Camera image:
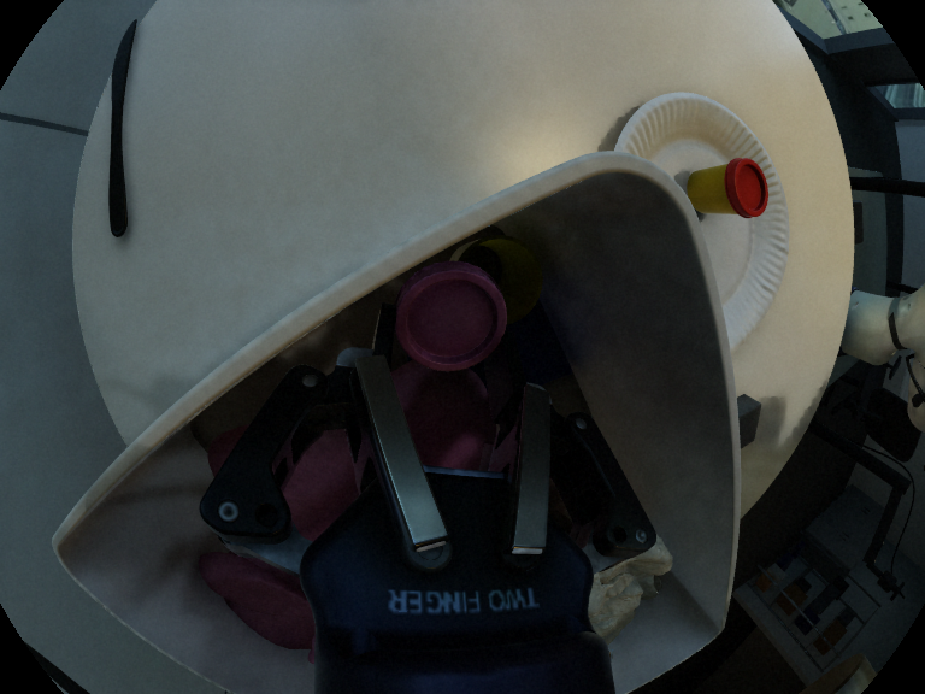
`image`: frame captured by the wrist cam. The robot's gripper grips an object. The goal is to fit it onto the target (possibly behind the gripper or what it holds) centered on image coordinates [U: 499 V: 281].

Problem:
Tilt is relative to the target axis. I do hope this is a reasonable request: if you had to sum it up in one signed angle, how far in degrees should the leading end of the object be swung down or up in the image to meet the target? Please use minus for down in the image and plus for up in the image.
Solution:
-12°

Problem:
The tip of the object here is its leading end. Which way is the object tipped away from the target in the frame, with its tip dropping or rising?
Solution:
rising

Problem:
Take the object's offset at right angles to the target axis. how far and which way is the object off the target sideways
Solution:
26.1 mm left

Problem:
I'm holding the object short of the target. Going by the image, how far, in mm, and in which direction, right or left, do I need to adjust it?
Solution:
26.1 mm, right

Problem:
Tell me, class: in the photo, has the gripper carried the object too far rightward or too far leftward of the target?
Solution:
It has carried it too far leftward.

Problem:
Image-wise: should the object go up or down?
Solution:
Up

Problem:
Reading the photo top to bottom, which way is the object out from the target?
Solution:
Toward the bottom
